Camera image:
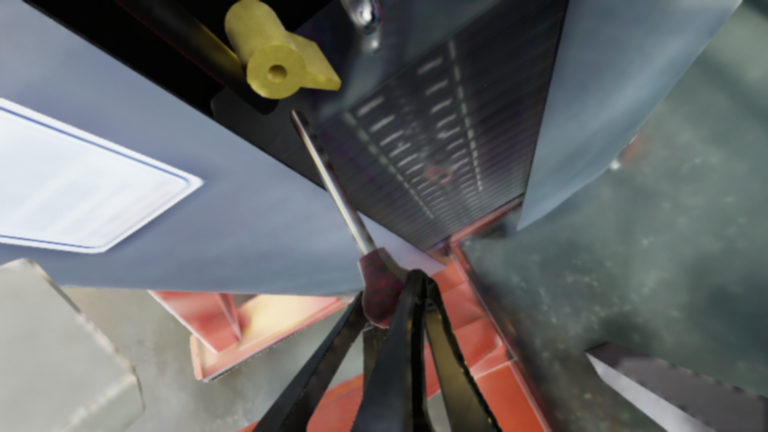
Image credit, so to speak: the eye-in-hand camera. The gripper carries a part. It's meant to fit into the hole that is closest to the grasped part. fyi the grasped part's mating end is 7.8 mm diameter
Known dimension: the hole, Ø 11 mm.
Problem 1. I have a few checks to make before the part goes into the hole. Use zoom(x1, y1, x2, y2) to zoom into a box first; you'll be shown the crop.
zoom(230, 60, 340, 170)
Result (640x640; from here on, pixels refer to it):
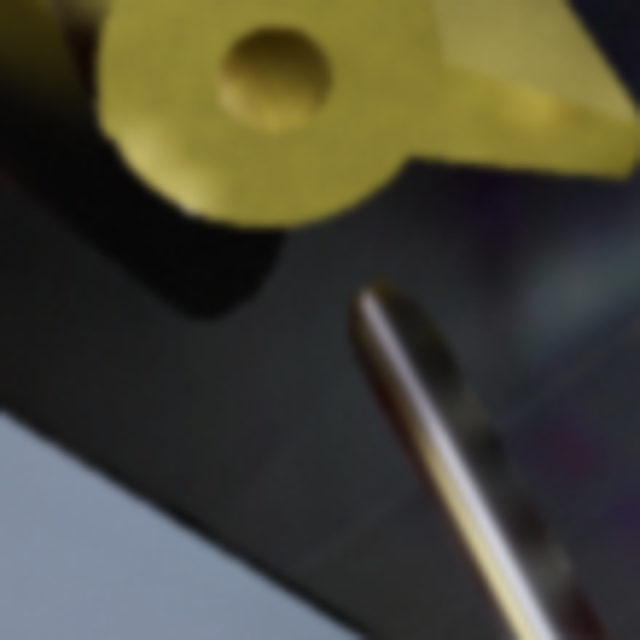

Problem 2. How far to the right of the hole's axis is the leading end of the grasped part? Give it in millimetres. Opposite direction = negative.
-1.5

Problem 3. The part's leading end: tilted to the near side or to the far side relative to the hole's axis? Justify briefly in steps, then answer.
If it were straight, the part would be seen about 42° from end-on
It's seen about 49° from end-on
Its rear end leans 49 - 42 = 7° to the far side, so its leading end points to the near side
So: near side

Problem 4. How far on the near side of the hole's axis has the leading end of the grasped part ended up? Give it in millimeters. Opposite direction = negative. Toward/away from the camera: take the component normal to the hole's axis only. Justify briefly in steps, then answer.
Leading end at [372, 297], hole at [276, 80]
Gap along the axis ≈ 31.6 mm
Pushed straight in, it lands at [265, 93]
Its miss has a component of 8.1 px to the far side
Scale that way ≈ 9.46 px/mm
Offset = 8.1 / 9.46 = 0.9 mm
So: -0.9
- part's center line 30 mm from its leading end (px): [507, 548]
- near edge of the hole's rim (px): [250, 31]
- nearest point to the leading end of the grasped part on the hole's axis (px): [383, 283]
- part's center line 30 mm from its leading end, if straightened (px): [490, 524]
